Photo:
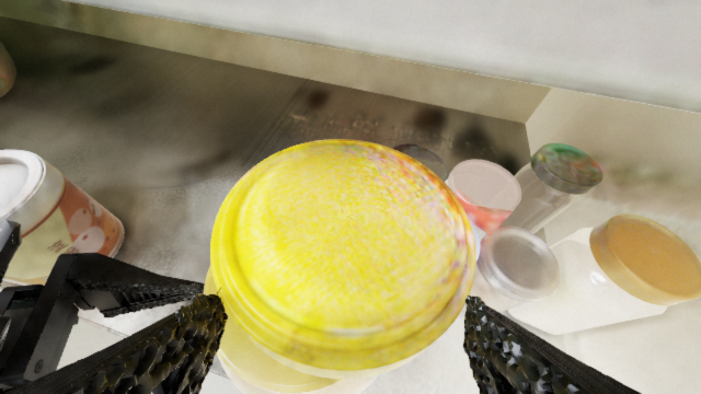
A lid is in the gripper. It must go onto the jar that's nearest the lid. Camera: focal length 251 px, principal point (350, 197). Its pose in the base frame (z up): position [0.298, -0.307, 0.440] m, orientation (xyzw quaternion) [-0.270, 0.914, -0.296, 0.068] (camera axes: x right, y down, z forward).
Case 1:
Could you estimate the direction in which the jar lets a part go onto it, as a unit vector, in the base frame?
[0.00, 0.00, -1.00]
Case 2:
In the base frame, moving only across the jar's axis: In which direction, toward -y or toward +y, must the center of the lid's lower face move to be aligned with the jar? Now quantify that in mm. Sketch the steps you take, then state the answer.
Move to the right ≈ -25.6 mm, along [-0.72, -0.69, 0.00]
Move away from the viewer ≈ -4.8 mm, along [0.69, -0.72, 0.00]
y: -25.6 × -0.69 + -4.8 × -0.72 = 21.1 mm
Final answer: +y, 21.1 mm
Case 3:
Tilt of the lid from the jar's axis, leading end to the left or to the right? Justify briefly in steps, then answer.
Leading end at (345, 237)
20 mm back along its center line: (347, 215)
If it were straight, that would be at (346, 218)
The difference has a component of 2.1 px to the right
At about 2.2 px/mm, that's 2.1 / 2.2 = 1.0 mm
Its rear end leans asin(1.0 / 20) = 3° that way, so its leading end points to the left
Final answer: Left
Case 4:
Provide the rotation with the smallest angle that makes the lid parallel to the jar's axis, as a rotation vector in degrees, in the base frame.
[-5, -1, 0]
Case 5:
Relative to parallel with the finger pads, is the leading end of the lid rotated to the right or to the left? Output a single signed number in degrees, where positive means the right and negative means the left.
-4
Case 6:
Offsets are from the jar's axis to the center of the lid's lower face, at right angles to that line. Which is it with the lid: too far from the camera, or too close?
Too far from the camera, 4.8 mm.
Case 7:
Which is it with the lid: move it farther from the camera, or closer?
Move it closer to the camera, 4.8 mm.
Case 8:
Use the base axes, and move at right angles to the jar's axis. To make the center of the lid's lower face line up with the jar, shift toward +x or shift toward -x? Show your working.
Move to the right ≈ -25.6 mm, along [-0.72, -0.69, 0.00]
Move away from the viewer ≈ -4.8 mm, along [0.69, -0.72, 0.00]
x: -25.6 × -0.72 + -4.8 × 0.69 = 15.1 mm
Final answer: +x
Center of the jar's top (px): (301, 270)
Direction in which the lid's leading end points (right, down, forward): [-0.07, 0.64, 0.77]
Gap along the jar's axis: 22.5 mm
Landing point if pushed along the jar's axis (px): (344, 254)
